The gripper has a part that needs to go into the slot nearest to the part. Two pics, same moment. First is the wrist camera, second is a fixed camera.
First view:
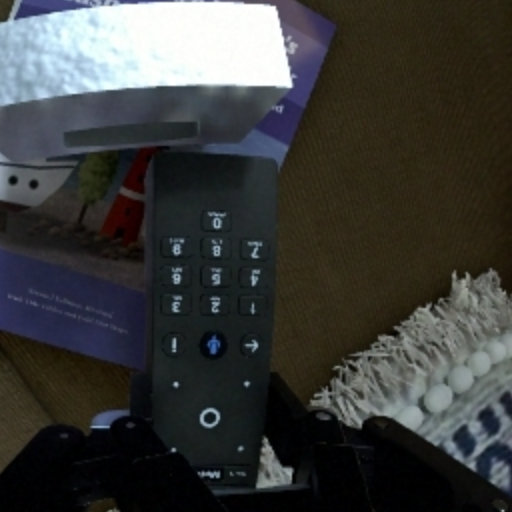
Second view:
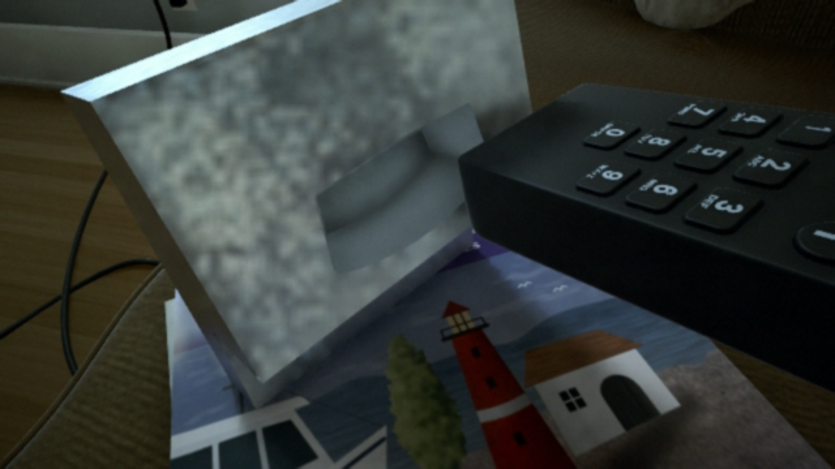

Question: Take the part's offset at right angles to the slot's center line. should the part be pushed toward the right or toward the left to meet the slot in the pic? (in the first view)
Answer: toward the left
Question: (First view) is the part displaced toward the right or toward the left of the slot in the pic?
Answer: toward the right
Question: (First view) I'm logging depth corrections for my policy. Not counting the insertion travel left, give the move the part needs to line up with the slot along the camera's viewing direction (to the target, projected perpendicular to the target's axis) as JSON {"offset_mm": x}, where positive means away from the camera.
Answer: {"offset_mm": -8.4}
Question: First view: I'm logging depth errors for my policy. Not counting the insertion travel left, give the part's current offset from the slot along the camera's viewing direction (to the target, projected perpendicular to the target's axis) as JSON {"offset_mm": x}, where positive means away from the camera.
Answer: {"offset_mm": 8.4}
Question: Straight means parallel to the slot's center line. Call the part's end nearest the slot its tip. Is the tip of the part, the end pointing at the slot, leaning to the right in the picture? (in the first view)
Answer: Yes
